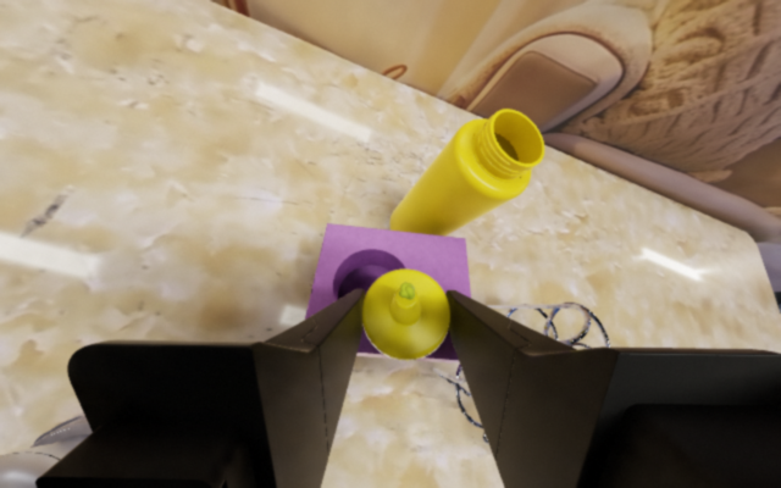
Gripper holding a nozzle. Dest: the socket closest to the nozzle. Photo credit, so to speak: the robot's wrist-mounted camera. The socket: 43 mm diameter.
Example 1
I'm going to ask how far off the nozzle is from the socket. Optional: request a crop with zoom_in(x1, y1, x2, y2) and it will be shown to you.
zoom_in(310, 160, 600, 450)
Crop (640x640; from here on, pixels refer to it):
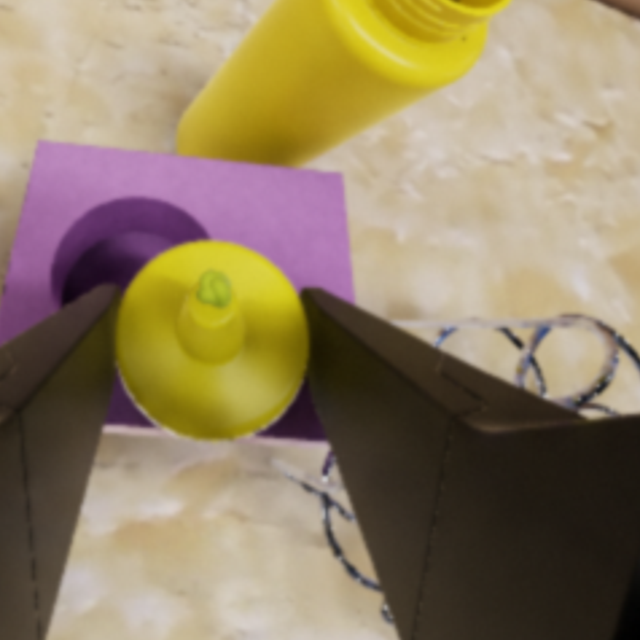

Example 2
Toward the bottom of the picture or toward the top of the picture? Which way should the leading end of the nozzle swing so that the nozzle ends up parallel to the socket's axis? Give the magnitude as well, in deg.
1° down

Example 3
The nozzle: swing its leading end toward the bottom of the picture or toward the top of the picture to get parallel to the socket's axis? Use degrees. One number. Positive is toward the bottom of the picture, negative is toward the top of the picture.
1

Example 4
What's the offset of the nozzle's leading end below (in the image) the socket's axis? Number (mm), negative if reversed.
19

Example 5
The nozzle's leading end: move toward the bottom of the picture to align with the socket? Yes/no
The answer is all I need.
no

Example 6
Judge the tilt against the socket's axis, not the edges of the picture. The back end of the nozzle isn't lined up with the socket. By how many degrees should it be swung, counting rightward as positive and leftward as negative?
+8°

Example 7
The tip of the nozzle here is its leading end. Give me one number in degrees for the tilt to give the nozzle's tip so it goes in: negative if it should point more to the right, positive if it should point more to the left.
+8°

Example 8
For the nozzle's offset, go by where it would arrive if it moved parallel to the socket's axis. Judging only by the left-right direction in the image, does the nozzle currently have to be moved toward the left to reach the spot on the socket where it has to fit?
Yes

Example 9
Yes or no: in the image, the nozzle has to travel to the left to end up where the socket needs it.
Yes
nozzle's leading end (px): x=210, y=344
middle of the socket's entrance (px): x=137, y=273
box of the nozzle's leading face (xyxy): [123, 259, 300, 442]
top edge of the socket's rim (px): x=140, y=196
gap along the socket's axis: 11 mm
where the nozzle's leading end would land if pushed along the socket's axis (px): x=203, y=353
